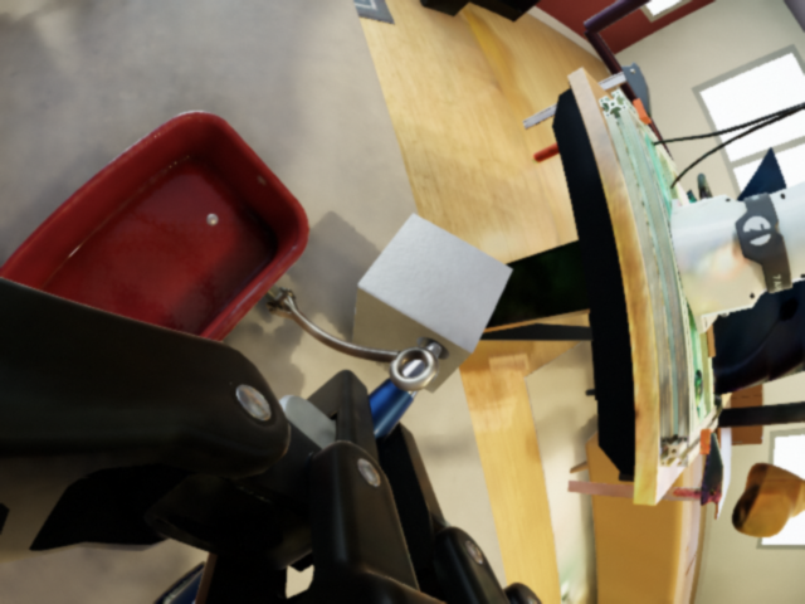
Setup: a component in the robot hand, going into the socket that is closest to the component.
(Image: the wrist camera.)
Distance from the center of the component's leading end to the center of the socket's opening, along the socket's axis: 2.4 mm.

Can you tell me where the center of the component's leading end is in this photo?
(437, 346)
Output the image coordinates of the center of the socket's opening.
(433, 348)
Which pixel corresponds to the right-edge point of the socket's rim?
(449, 357)
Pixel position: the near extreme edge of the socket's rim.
(436, 341)
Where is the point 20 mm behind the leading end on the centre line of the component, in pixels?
(387, 404)
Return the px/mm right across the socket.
3.6
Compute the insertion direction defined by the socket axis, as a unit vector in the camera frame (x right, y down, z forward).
[0.49, -0.73, 0.47]
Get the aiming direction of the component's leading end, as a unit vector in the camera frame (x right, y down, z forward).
[0.63, -0.67, 0.39]
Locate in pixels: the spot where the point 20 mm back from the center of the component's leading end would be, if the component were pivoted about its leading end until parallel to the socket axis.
(399, 411)
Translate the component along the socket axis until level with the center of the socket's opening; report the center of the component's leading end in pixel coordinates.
(441, 338)
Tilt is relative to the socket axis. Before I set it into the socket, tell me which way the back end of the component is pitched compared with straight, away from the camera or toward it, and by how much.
Away from the camera by 3.3°
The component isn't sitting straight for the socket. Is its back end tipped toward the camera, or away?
Away
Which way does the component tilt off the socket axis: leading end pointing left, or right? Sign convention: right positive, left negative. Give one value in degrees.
9.6
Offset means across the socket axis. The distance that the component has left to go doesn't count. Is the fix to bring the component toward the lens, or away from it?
Away from the lens, 7.8 mm.
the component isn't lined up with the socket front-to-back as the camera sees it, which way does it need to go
back, away from the camera
